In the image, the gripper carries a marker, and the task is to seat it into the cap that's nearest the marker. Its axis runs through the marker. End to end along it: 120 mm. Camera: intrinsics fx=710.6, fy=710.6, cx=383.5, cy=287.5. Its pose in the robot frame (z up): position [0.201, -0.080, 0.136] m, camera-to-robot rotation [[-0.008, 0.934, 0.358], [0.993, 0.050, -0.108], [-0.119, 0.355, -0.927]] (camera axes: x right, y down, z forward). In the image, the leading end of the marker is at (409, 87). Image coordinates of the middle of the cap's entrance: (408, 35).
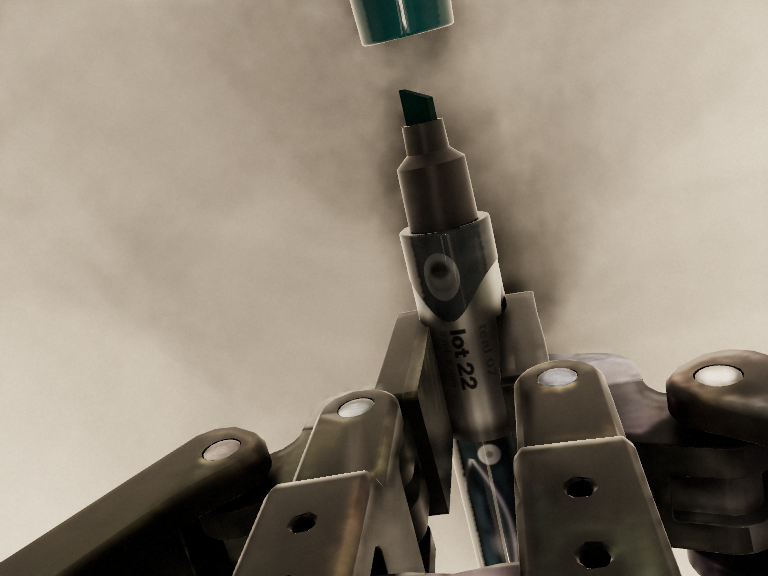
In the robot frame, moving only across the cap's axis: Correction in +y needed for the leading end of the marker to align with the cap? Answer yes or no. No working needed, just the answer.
yes
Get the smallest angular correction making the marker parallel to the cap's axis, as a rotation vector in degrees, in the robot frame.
[-1, 5, 0]
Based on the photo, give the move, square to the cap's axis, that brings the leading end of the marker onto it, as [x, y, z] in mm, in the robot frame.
[-0.4, 1.1, -5.5]
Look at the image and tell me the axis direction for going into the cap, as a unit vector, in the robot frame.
[-0.97, -0.24, 0.02]
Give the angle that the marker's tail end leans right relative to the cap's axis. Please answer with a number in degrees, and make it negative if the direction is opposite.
0
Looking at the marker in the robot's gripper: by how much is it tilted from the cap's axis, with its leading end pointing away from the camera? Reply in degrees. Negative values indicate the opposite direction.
+6
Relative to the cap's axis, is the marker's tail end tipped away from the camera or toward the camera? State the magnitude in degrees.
toward, 6°
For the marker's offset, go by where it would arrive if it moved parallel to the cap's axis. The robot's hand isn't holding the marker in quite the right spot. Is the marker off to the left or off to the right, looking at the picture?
It's off to the left.
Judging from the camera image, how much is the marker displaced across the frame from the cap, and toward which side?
1.6 mm toward the left
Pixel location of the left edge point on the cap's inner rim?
(370, 44)
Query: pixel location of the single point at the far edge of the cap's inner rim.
(407, 34)
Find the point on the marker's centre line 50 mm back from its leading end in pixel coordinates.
(468, 355)
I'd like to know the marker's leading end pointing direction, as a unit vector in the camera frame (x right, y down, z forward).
[-0.23, -0.94, -0.24]
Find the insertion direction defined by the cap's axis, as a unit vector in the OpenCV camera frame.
[-0.23, -0.91, -0.34]
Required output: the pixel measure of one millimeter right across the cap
5.8
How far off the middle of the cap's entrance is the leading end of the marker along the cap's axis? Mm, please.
8.2 mm
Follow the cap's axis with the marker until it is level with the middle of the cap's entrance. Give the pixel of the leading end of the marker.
(398, 38)
